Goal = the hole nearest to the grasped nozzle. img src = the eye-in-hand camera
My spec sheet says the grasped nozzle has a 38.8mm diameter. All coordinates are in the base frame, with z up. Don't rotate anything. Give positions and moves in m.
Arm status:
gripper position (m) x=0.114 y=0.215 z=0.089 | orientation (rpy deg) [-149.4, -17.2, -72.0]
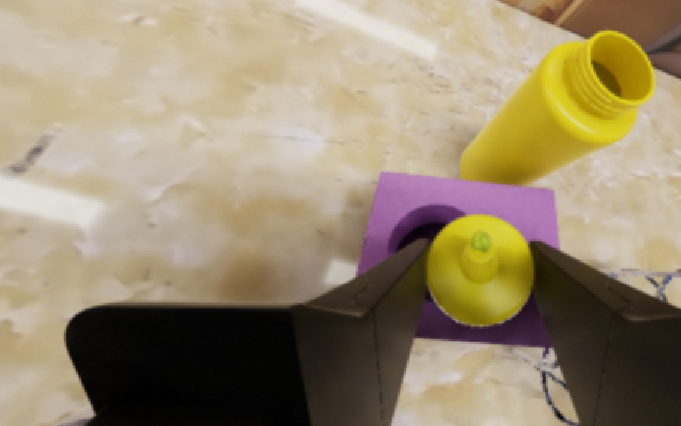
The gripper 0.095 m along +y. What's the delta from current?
x=0.000 y=0.095 z=0.000
